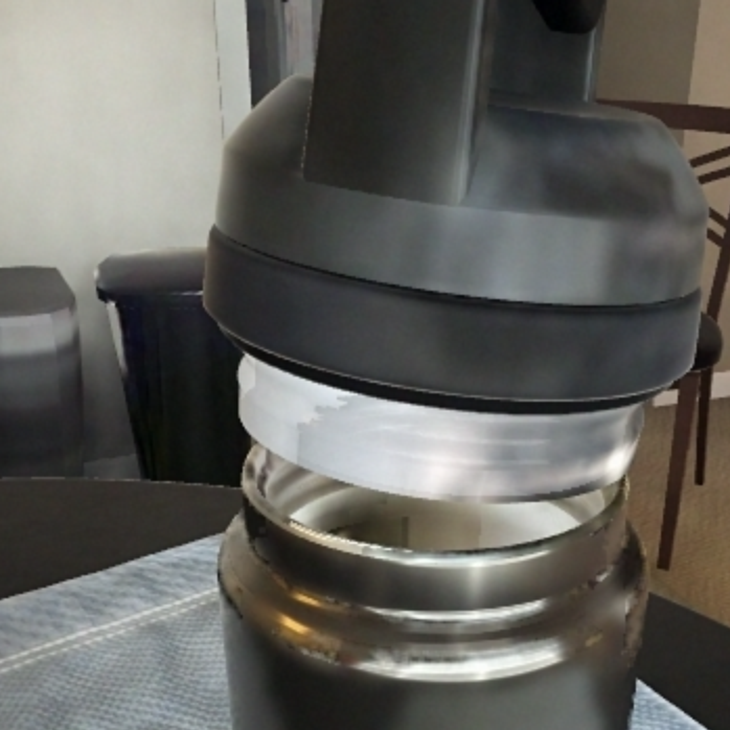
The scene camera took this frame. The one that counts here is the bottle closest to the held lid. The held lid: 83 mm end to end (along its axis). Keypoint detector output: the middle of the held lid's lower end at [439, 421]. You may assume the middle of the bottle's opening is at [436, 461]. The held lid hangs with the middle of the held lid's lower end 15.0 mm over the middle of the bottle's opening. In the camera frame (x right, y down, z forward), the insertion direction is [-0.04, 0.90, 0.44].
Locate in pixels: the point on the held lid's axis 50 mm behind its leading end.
[476, 112]

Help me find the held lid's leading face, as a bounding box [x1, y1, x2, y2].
[239, 361, 633, 505]

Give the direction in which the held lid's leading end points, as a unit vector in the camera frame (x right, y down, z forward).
[-0.13, 0.91, 0.41]

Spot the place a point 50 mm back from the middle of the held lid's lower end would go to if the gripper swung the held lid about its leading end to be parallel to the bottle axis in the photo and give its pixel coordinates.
[446, 111]

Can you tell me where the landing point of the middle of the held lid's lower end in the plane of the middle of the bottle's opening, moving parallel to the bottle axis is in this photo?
[437, 499]

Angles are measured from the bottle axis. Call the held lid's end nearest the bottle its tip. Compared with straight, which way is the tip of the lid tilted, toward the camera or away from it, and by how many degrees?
Toward the camera, 2°

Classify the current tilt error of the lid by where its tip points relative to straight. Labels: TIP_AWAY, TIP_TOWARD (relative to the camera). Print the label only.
TIP_TOWARD

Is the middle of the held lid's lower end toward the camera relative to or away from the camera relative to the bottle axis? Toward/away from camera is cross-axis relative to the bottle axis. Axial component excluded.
toward

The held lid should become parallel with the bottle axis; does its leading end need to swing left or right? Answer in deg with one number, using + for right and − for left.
5

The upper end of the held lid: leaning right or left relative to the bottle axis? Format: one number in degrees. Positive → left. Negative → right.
-5
